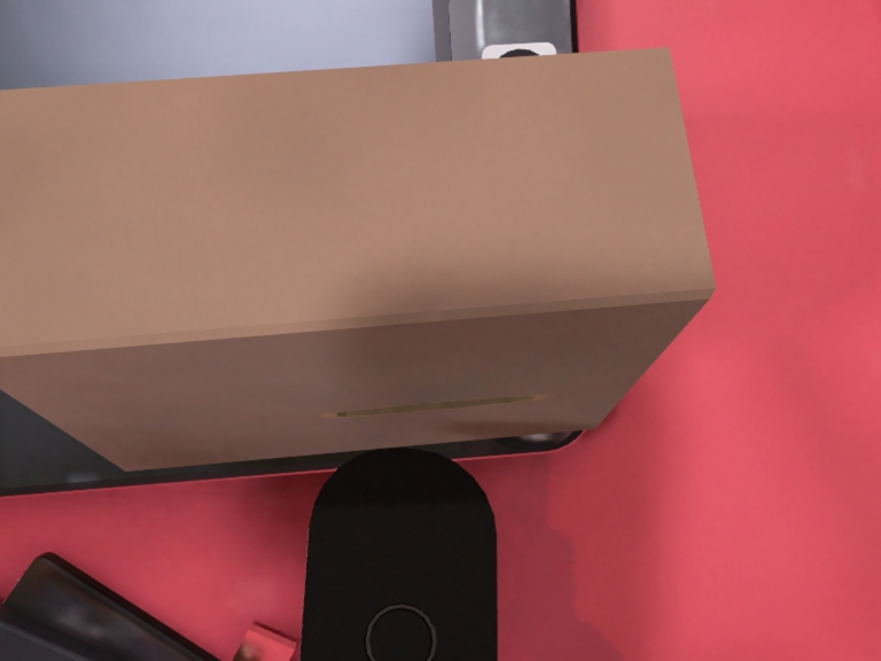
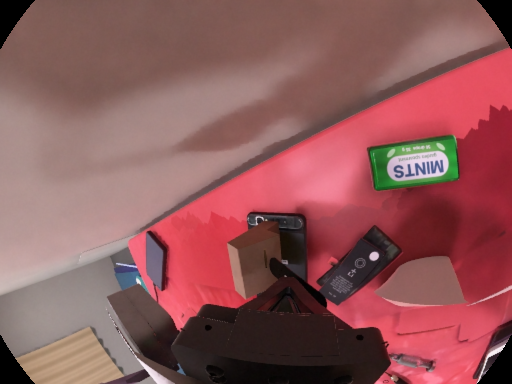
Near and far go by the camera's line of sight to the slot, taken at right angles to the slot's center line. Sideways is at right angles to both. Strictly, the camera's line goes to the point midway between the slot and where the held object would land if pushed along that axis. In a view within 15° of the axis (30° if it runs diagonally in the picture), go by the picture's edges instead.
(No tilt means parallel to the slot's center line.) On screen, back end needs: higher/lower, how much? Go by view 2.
Higher, 9°
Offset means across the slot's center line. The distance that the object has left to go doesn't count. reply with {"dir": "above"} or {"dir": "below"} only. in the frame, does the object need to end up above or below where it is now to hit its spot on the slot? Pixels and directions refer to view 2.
{"dir": "above"}
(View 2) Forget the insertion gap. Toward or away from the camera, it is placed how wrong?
Too far away from the camera
